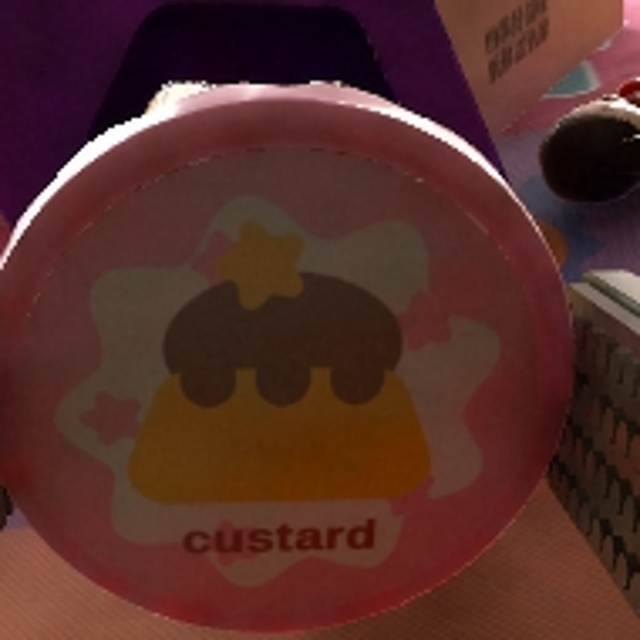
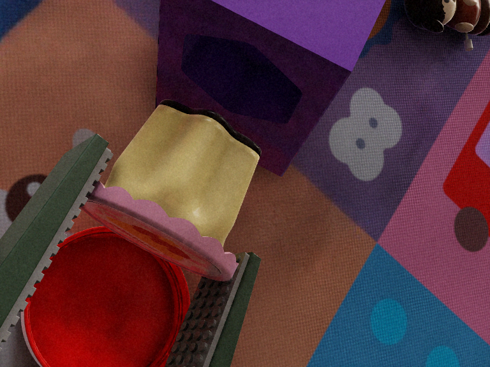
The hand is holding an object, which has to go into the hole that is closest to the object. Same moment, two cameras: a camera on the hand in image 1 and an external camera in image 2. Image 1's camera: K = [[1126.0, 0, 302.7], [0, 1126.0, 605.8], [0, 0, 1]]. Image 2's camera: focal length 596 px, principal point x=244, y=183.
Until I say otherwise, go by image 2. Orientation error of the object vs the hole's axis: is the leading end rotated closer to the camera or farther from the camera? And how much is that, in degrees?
4° closer
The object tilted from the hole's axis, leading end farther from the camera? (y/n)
no
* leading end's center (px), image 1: x=256, y=237
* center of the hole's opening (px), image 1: x=251, y=184
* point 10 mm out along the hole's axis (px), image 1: x=253, y=207
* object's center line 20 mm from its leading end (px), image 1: x=267, y=309
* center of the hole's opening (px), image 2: x=239, y=81
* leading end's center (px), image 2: x=211, y=132
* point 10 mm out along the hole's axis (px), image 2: x=226, y=103
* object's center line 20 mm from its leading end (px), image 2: x=184, y=182
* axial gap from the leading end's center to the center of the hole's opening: 23.3 mm
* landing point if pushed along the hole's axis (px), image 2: x=240, y=81
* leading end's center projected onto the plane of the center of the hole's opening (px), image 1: x=251, y=179
